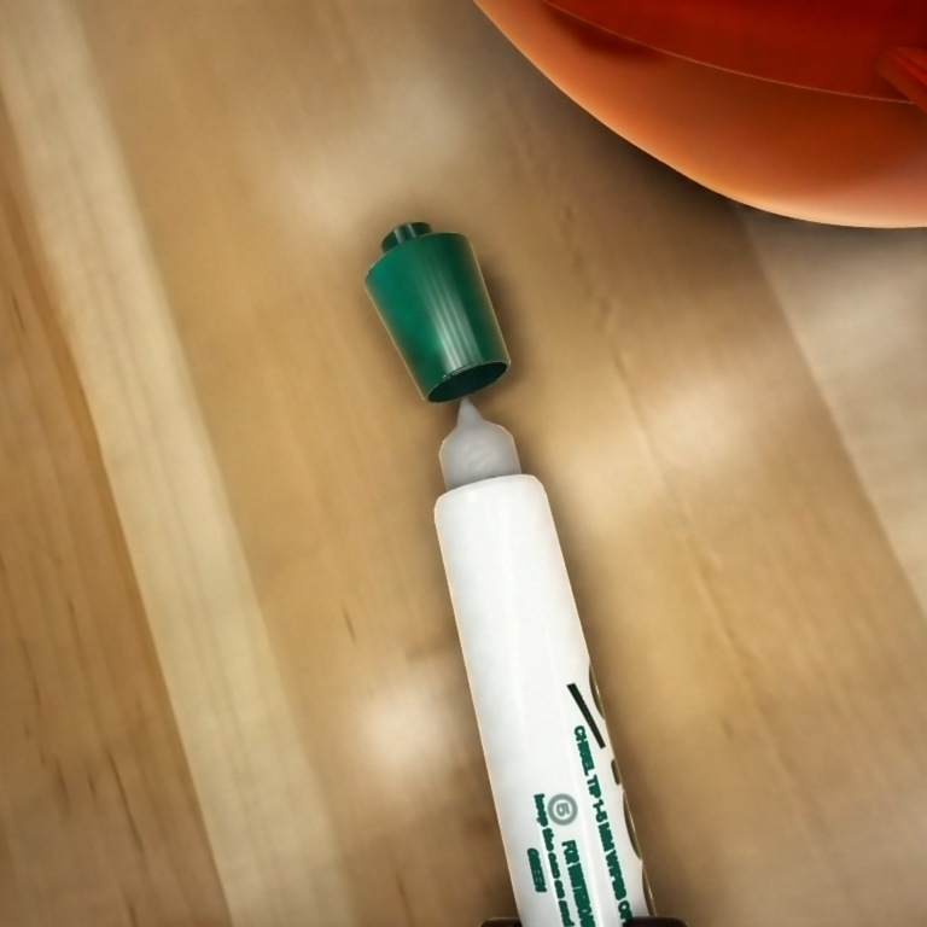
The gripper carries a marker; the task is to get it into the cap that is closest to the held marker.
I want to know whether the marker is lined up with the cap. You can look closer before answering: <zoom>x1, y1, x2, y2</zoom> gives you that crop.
<zoom>270, 230, 720, 680</zoom>
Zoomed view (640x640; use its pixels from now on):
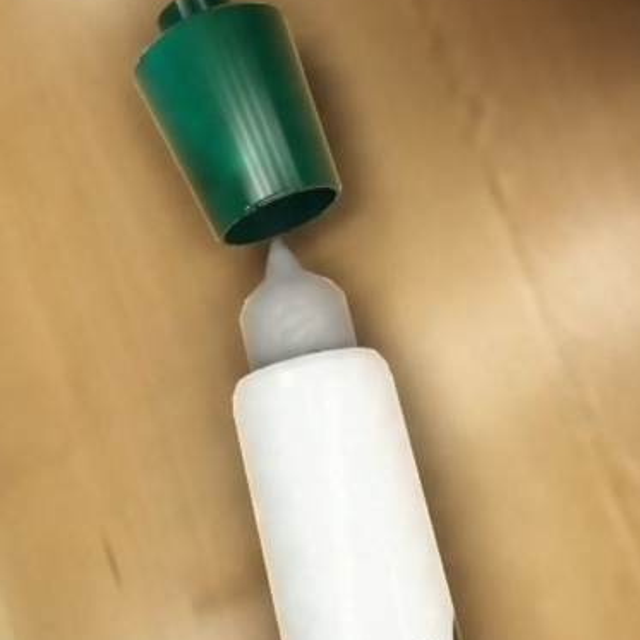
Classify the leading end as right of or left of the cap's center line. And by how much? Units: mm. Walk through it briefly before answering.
Leading end at [276, 241], cap at [280, 217]
Gap along the axis ≈ 3.0 mm
Pushed straight in, it lands at [266, 217]
Its miss has a component of 13.3 px left
Scale that way ≈ 8.9 px/mm
Offset = 13.3 / 8.9 = 1.5 mm
Answer: Left, 1.5 mm
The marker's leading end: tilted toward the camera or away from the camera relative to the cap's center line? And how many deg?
Away, 4 degrees
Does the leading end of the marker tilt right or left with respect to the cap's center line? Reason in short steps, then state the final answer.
Leading end at [276, 241]
30 mm back along its center line: [340, 508]
If it were straight, that would be at [383, 495]
The difference has a component of 44.7 px left
At about 9.54 px/mm, that's 44.7 / 9.54 = 4.7 mm
Its rear end leans asin(4.7 / 30) = 9° that way, so its leading end points right
Answer: Right
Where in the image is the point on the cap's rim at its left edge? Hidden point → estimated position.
[224, 241]
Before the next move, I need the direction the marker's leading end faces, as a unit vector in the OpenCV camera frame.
[-0.22, -0.94, 0.24]
